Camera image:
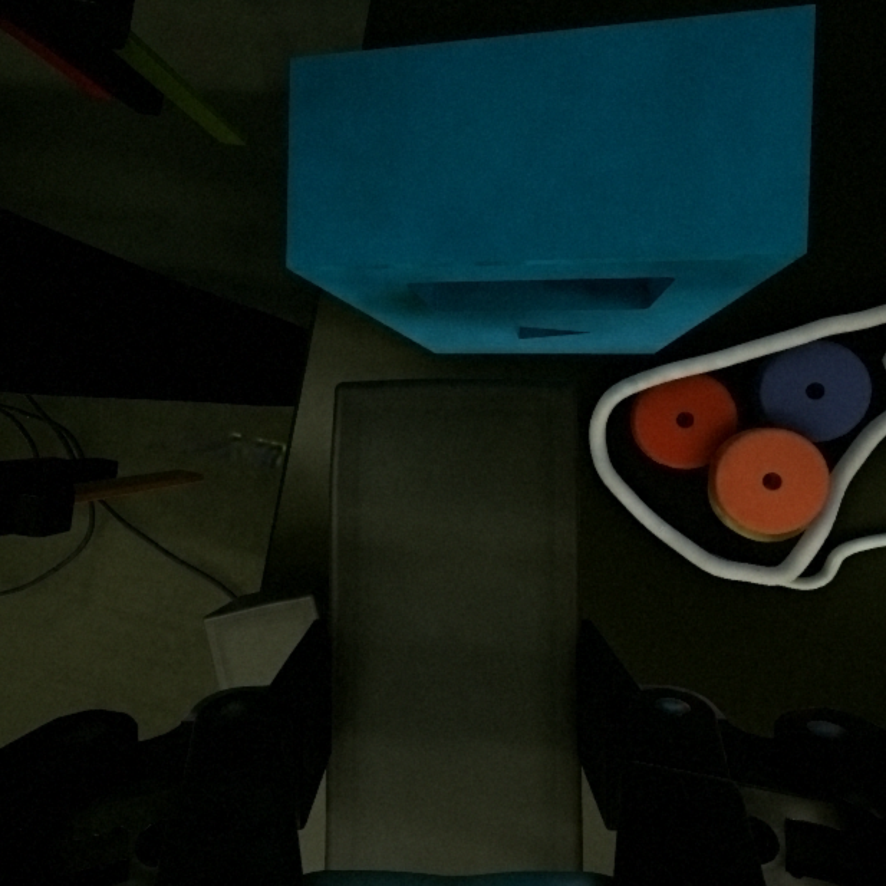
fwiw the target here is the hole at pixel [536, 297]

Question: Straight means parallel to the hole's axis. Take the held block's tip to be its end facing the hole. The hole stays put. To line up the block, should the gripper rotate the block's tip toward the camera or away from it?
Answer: Rotate the tip 4.5° toward the camera.
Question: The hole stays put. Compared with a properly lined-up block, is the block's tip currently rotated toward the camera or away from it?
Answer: The tip is rotated 4.5° away from the camera.
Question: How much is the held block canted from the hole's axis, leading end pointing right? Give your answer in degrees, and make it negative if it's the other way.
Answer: -1.4
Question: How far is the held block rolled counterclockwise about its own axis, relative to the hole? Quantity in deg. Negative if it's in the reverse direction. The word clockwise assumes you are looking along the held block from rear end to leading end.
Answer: -9.5
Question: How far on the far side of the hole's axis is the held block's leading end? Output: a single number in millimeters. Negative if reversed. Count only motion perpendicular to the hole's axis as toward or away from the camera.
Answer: 3.7
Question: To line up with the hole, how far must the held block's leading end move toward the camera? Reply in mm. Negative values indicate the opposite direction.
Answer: 3.7
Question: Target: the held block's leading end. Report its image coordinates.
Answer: x=455, y=386
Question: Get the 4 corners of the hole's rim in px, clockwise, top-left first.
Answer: x=404, y=282, x=677, y=276, x=649, y=309, x=435, y=311
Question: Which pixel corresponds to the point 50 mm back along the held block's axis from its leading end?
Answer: x=454, y=607
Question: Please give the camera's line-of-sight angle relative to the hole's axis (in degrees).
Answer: 77.8 degrees
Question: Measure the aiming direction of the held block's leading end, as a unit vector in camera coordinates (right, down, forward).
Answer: [0.01, -1.00, 0.06]
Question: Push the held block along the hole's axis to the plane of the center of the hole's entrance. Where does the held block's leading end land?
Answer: x=457, y=300
